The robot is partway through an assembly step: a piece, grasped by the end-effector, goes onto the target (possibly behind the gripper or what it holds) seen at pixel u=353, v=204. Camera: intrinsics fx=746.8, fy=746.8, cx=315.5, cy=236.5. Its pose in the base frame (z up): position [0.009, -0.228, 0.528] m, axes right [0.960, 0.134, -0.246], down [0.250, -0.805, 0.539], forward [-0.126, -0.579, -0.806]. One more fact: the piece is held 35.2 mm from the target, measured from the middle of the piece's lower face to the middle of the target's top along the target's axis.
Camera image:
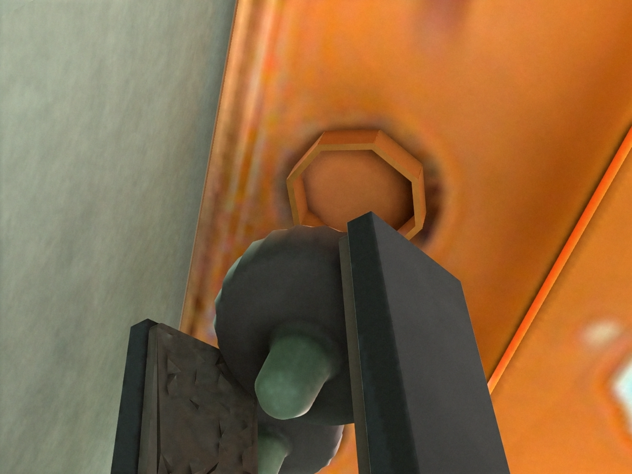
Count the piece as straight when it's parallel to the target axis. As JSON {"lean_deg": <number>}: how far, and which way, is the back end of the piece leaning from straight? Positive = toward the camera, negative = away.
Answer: {"lean_deg": 4}
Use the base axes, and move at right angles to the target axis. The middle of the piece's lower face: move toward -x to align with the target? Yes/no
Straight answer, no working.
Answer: yes
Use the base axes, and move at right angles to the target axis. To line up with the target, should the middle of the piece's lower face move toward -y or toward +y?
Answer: +y
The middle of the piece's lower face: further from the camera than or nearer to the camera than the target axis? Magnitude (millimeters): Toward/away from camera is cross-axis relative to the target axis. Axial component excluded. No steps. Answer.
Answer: further, 0.6 mm
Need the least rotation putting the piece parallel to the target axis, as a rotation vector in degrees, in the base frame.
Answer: [5, 4, 0]
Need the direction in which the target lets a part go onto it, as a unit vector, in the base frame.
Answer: [0.00, 0.00, -1.00]
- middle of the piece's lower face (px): x=325, y=313
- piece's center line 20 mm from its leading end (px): x=287, y=384
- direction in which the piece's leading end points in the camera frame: [0.30, -0.45, 0.84]
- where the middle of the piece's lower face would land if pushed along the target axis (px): x=364, y=211
